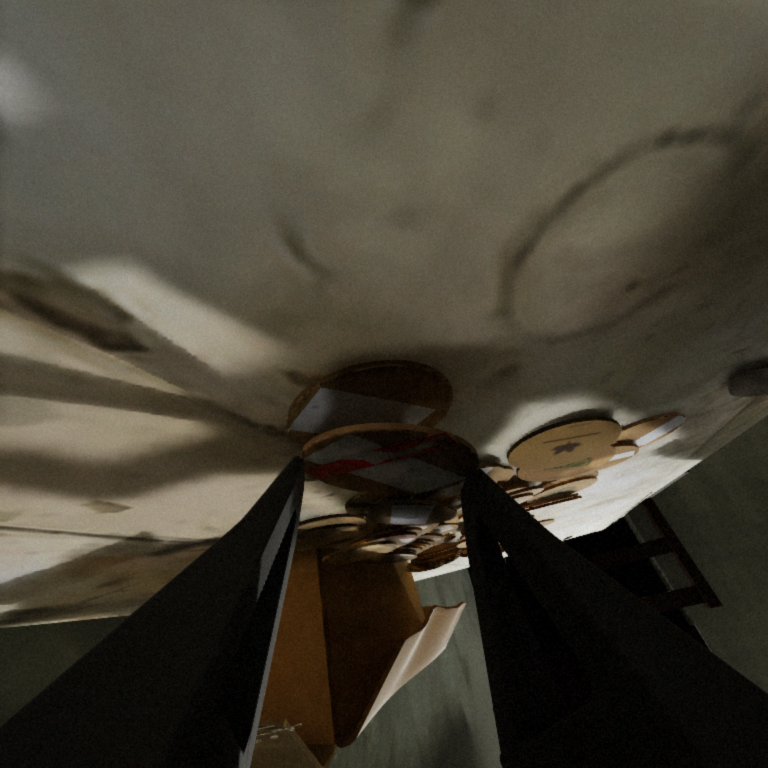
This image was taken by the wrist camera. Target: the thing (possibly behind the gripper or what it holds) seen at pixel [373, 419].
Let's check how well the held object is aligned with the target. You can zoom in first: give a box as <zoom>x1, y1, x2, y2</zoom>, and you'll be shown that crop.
<zoom>180, 200, 550, 570</zoom>
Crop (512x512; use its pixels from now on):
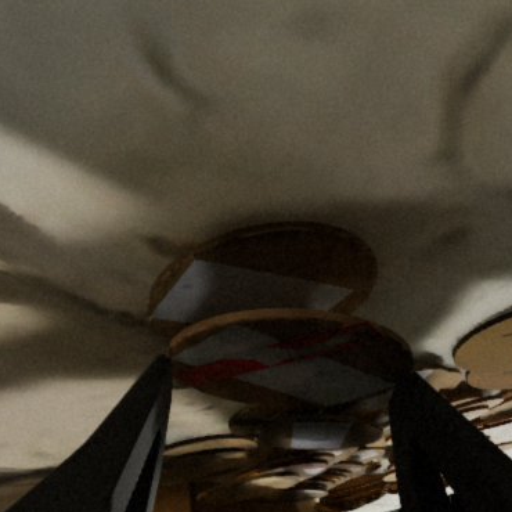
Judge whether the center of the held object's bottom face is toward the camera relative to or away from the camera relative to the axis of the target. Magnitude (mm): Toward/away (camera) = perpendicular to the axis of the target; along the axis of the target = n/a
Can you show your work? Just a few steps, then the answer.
Leading end at [289, 364], target at [267, 303]
Gap along the axis ≈ 14.7 mm
Pushed straight on, it lands at [276, 309]
Its miss has a component of 8.3 px away from the camera
Scale that way ≈ 1.94 px/mm
Offset = 8.3 / 1.94 = 4.3 mm
Final answer: away, 4.3 mm
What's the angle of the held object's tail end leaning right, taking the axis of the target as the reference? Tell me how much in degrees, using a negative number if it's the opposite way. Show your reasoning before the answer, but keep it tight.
Leading end at [289, 364]
10 mm back along its center line: [288, 407]
If it were straight, that would be at [299, 406]
The difference has a component of 10.6 px left
At about 4.54 px/mm, that's 10.6 / 4.54 = 2.3 mm
Its tail end leans asin(2.3 / 10) = 13° that way, so its leading end points right
Final answer: -13
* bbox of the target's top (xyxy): [148, 229, 376, 354]
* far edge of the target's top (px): [278, 348]
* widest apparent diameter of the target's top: 234 px
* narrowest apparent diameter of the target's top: 117 px
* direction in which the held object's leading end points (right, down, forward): [0.03, -0.82, 0.56]
